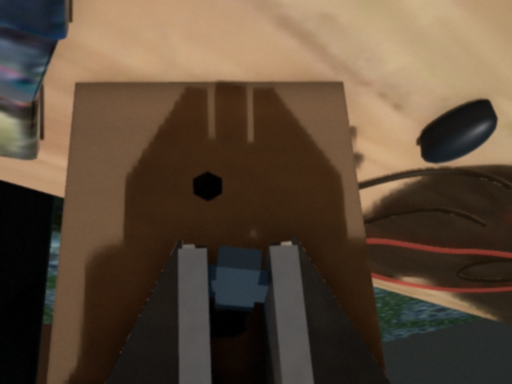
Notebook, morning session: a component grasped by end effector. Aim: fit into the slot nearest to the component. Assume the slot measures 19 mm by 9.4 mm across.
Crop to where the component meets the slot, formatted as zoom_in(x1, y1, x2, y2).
zoom_in(140, 184, 340, 384)
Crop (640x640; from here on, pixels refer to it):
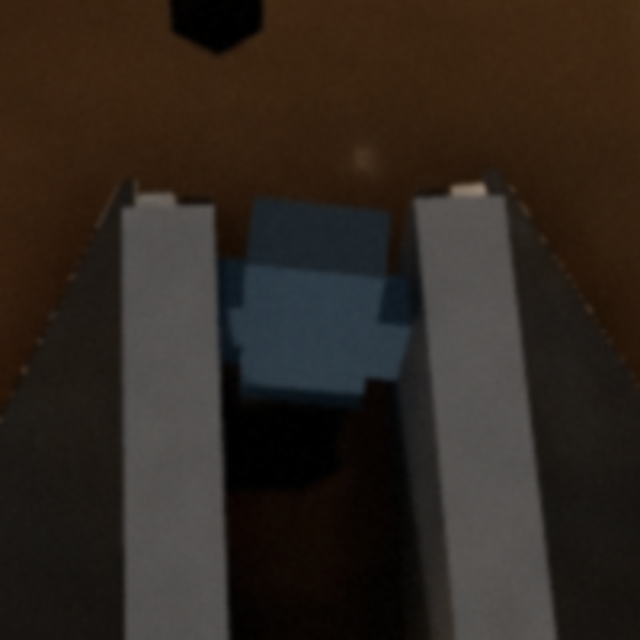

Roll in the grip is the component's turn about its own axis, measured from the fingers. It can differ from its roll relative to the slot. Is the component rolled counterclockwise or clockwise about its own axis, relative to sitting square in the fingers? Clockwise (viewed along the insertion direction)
Clockwise

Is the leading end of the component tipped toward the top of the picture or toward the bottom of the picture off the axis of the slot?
Down

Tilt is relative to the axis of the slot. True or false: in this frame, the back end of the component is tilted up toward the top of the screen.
True

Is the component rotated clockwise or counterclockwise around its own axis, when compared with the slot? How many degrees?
8 deg clockwise

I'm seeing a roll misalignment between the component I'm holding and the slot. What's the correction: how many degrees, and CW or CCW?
8° CCW

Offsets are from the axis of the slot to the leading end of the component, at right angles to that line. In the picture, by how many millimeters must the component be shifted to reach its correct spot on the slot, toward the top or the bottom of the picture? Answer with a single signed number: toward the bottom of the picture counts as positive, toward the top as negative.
+2.6 mm

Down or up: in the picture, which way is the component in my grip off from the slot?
up

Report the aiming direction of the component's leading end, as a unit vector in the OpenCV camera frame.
[-0.07, 0.53, 0.85]

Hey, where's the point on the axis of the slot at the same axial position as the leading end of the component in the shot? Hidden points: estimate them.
x=226, y=402

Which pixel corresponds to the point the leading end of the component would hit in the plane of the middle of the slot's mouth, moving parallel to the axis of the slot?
x=299, y=400
